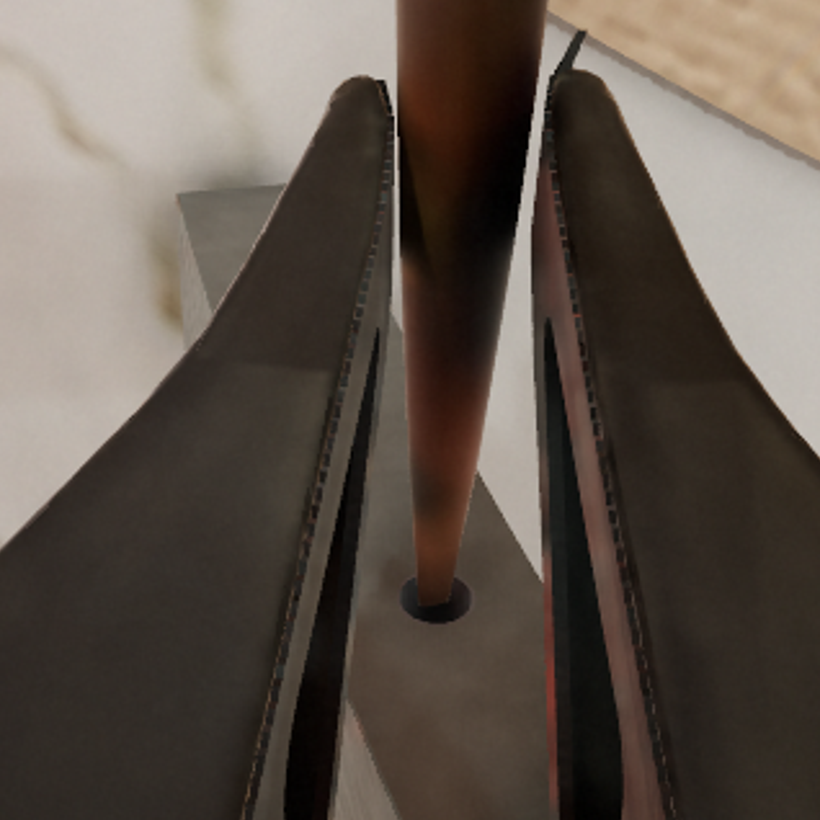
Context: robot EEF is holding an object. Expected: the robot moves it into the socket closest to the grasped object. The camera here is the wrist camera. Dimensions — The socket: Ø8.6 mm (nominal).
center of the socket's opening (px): (435, 597)
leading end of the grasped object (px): (433, 603)
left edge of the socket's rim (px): (399, 595)
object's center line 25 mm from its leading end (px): (441, 501)
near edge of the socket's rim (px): (434, 623)
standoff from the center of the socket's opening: 1.5 mm
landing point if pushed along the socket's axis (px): (433, 610)
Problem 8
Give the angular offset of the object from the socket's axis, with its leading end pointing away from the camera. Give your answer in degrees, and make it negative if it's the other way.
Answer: 12
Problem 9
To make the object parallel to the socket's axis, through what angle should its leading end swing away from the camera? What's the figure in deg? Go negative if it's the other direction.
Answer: -12
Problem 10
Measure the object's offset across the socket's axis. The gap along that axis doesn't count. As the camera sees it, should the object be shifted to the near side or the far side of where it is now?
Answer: the far side
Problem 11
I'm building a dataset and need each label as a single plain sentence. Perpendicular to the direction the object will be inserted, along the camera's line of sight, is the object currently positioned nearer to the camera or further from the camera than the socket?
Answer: It is positioned nearer to the camera.
